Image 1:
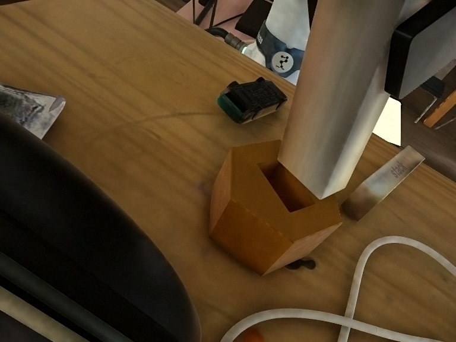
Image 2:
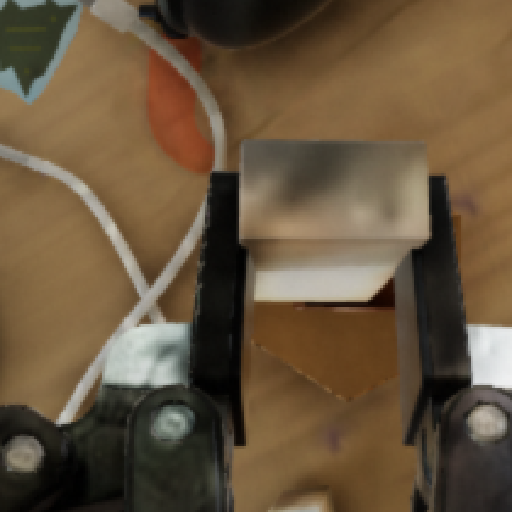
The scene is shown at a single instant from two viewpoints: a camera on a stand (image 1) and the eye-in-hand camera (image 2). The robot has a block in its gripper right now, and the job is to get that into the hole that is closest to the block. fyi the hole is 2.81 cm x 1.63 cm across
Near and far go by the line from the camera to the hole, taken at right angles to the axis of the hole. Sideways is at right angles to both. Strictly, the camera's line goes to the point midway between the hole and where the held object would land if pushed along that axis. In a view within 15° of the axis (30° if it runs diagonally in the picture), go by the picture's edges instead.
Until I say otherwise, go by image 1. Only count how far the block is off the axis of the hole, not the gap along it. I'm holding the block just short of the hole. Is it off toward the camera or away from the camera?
It's off toward the camera.

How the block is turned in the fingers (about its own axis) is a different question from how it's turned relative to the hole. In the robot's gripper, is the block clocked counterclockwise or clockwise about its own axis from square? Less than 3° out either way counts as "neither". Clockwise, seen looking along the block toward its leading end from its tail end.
neither

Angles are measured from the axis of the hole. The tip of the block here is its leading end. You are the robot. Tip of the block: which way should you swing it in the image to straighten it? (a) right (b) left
b

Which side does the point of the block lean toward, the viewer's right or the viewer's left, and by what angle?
The viewer's right, 14°

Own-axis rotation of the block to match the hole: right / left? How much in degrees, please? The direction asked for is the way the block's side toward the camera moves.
Left, 2°

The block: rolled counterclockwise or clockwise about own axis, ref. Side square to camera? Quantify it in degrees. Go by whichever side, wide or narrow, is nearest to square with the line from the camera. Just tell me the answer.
Clockwise, 34°
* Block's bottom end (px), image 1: (309, 173)
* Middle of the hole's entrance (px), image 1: (285, 183)
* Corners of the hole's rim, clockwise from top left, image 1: (256, 163), (282, 158), (315, 203), (289, 212)
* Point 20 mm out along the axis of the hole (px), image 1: (307, 154)
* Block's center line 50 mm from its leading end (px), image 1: (353, 53)
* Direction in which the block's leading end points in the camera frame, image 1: [-0.09, 0.73, 0.67]
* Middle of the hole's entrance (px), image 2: (350, 277)
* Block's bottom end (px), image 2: (311, 270)
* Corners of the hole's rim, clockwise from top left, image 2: (294, 243), (409, 244), (407, 312), (292, 309)
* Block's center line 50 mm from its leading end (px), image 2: (324, 225)
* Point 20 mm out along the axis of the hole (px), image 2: (340, 279)
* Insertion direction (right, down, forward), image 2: [0.22, 0.19, 0.96]
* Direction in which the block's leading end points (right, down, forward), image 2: [0.02, 0.34, 0.94]
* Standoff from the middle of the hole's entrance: 16.3 mm
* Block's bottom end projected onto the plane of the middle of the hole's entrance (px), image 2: (321, 269)
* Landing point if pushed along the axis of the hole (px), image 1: (291, 196)

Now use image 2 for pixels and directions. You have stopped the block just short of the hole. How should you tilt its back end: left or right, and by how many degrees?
Left, 12°
